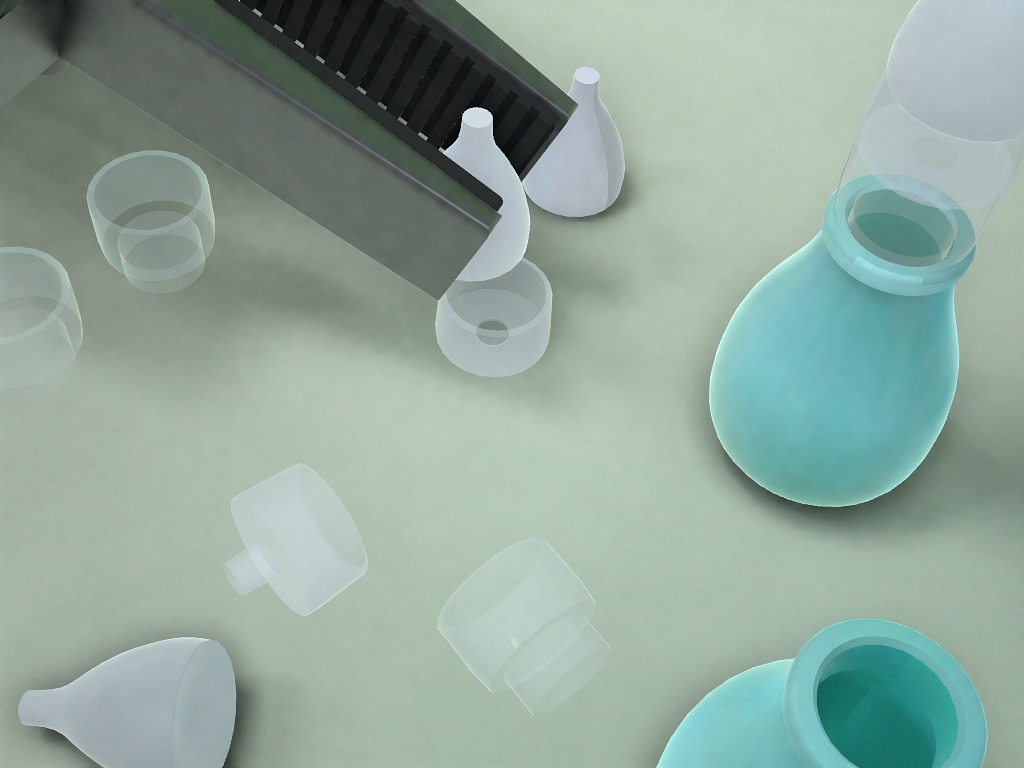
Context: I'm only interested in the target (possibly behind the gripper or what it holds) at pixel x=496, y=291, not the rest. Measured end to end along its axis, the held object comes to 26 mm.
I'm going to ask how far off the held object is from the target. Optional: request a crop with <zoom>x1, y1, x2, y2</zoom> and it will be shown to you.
<zoom>300, 50, 680, 430</zoom>
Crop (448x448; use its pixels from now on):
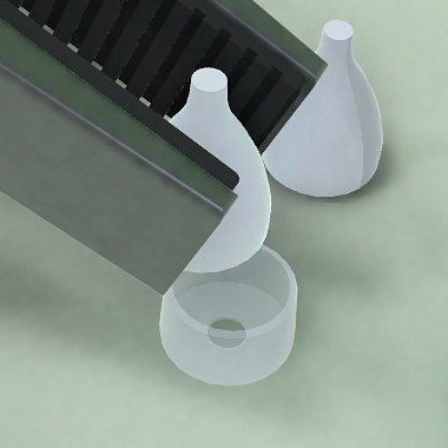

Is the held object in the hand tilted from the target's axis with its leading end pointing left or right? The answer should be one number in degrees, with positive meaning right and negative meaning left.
0

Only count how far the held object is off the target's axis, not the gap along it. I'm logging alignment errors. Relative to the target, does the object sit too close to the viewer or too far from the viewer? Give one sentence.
It sits too far from the viewer.

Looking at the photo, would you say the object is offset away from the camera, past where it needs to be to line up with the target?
Yes
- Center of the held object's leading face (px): [199, 222]
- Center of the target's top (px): [231, 284]
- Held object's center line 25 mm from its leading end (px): [208, 86]
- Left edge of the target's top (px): [163, 279]
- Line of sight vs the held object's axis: 44°
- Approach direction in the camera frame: [-0.07, 0.59, 0.80]
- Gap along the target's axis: 7 mm
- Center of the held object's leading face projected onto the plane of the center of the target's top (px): [197, 254]
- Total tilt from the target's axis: 1°
